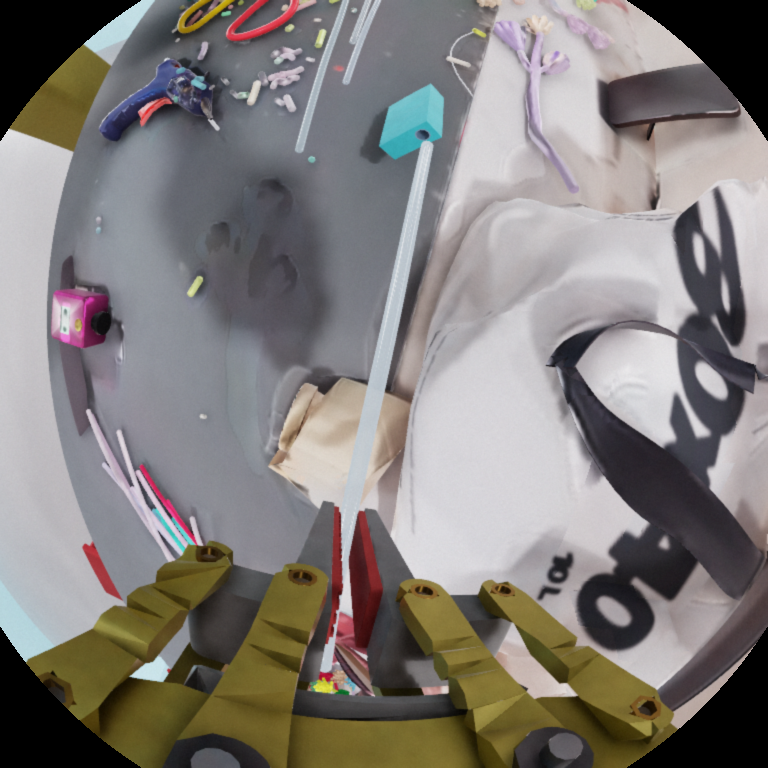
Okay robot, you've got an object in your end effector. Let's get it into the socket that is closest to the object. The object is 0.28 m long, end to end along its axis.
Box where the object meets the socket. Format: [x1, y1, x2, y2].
[370, 100, 470, 200]
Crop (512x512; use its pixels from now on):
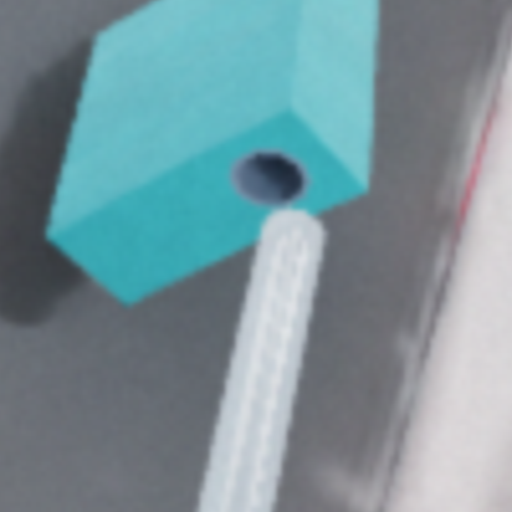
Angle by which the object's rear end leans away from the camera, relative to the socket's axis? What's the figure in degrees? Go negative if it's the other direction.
-1
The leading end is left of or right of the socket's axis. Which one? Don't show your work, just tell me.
right
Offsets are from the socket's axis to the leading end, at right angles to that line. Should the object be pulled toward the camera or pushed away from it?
pushed
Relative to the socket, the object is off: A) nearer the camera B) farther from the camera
A
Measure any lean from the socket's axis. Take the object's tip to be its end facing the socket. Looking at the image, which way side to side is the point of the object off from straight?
Right
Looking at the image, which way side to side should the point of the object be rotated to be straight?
Left
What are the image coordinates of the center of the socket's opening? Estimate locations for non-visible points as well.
(269, 178)
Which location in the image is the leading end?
(295, 221)
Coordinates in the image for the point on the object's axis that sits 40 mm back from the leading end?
(248, 452)
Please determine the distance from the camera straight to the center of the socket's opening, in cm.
21.1 cm
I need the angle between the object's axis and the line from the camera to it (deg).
38°
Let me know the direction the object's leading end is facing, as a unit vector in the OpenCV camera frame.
[0.19, -0.97, 0.13]
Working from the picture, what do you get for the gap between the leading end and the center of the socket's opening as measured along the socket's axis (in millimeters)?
14.3 mm
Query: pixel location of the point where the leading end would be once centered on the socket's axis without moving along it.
(261, 247)
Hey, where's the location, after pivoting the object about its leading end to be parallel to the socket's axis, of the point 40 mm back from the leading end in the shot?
(271, 458)
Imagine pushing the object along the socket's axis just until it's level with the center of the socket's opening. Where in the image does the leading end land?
(302, 153)
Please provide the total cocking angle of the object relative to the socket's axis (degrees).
3°
